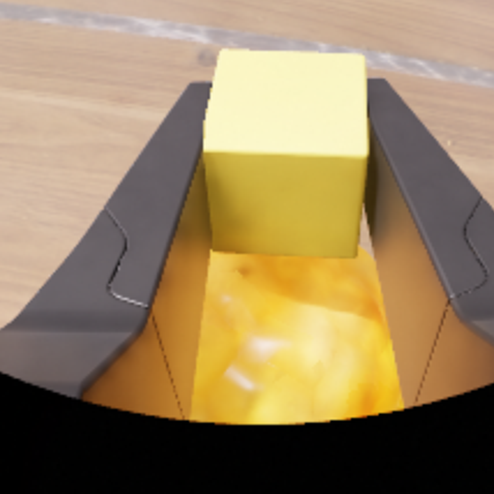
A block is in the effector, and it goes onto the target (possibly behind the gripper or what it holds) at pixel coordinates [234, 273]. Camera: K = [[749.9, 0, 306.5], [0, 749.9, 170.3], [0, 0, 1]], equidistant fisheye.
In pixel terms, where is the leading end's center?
(288, 203)

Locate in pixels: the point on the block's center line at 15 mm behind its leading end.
(288, 141)

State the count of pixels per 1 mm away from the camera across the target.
4.1

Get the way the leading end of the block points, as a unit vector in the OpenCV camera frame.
[-0.02, 0.70, 0.71]

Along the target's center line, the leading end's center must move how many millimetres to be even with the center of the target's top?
11 mm

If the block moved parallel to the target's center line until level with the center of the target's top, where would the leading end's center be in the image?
(282, 244)

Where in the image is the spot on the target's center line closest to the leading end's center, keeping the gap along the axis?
(238, 231)

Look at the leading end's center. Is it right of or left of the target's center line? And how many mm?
right, 8 mm

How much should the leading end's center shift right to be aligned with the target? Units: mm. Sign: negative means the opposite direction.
-8

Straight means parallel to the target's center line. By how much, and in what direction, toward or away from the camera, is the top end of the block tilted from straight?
6° toward the camera

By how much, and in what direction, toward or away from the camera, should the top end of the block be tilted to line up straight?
6° away from the camera

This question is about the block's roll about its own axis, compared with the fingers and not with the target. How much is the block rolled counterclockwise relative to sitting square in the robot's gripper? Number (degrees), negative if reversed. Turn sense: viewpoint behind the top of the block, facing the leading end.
-5

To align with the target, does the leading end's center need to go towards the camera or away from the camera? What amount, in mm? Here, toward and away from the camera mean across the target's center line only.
towards, 9 mm

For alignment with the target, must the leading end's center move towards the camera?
yes

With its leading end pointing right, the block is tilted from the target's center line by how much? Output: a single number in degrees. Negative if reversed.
6

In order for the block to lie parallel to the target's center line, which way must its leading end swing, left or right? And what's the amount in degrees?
left, 6°

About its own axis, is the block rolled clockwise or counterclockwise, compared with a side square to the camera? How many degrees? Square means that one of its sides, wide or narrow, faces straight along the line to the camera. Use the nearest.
clockwise, 4°
